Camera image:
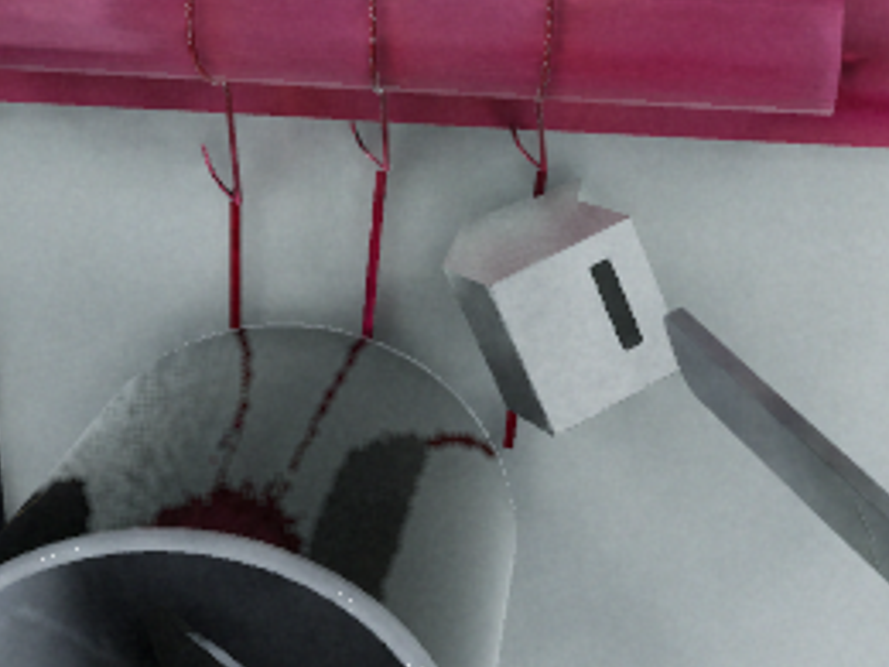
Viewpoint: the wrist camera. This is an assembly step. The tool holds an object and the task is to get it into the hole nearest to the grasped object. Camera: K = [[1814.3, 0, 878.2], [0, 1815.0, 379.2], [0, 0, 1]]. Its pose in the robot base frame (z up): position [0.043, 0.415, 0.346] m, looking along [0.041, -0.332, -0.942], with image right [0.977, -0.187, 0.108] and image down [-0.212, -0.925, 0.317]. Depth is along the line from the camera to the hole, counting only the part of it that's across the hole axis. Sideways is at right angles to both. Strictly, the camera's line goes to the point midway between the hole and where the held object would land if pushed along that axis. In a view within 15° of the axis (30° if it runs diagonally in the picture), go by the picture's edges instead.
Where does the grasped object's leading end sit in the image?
x=680, y=344
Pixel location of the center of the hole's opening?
x=616, y=305
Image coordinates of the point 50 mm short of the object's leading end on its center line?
x=813, y=465
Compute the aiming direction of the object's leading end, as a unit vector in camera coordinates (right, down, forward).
[-0.44, -0.34, 0.83]
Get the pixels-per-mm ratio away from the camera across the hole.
5.4
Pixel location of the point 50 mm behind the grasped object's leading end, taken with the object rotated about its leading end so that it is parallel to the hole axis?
x=834, y=410
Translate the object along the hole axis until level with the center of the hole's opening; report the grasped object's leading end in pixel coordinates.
x=607, y=313
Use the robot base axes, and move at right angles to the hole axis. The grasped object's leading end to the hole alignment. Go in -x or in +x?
+x
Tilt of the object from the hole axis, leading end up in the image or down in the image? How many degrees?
Up, 9°
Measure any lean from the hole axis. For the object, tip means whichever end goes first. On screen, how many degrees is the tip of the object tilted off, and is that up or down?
9°, up
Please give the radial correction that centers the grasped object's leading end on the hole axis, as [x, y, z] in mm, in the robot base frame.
[1.8, 0.8, -0.8]
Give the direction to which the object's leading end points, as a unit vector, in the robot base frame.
[-0.33, 0.12, -0.94]
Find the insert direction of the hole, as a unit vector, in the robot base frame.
[-0.41, -0.01, -0.91]
